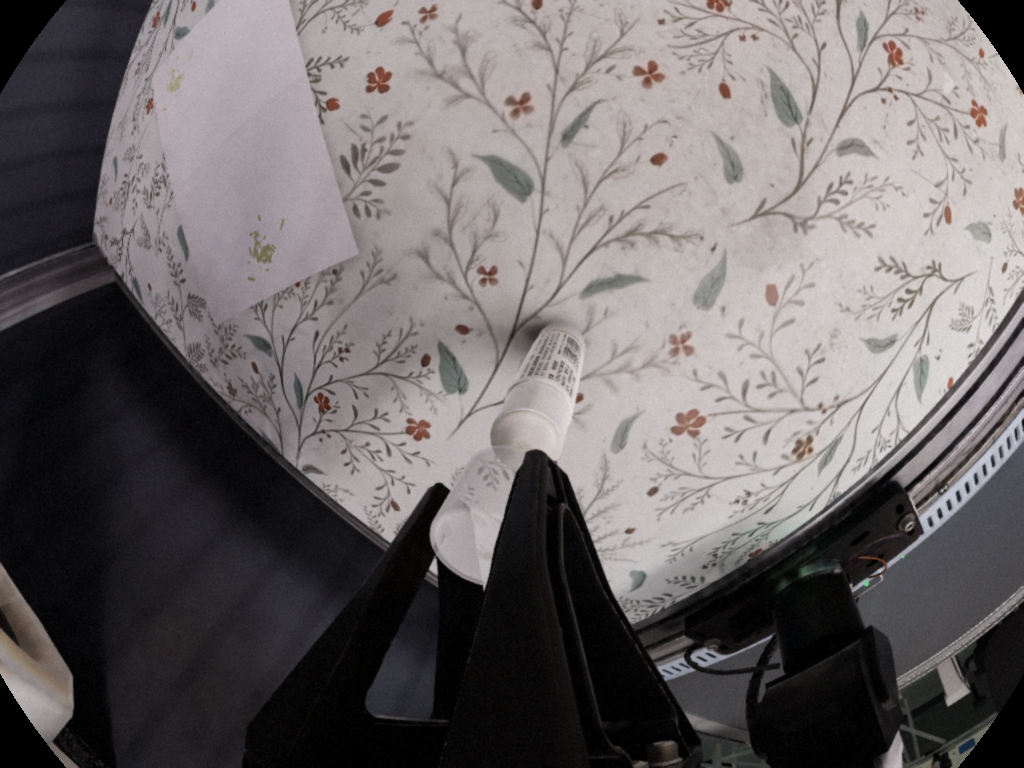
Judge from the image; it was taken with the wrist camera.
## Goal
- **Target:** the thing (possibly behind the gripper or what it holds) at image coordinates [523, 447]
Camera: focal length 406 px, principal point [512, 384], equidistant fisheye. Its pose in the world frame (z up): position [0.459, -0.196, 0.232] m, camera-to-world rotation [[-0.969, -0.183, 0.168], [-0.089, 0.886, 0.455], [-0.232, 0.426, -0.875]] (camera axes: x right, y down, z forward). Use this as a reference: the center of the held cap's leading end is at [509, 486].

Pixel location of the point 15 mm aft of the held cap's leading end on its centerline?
[493, 522]
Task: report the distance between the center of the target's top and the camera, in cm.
12.5 cm
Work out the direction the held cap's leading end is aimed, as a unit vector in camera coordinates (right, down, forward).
[0.24, -0.37, 0.90]
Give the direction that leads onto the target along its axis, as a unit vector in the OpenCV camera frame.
[0.23, -0.43, 0.87]
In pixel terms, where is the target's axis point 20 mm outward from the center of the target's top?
[507, 489]
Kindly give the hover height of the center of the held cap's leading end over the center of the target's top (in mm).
19
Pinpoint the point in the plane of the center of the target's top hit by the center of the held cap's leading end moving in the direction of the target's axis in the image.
[524, 447]
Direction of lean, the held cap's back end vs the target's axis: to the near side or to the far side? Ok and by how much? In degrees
2.9 degrees to the near side
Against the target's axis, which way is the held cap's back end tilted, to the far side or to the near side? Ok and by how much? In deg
2.9 degrees to the near side
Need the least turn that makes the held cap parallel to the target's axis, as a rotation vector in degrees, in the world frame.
[-3, -1, 0]
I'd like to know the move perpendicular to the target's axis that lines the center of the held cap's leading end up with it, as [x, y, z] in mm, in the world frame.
[0.2, 0.2, 0.0]
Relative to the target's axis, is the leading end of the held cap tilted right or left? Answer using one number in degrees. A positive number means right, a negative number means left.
1.6
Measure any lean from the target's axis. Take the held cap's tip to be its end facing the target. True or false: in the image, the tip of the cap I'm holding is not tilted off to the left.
True
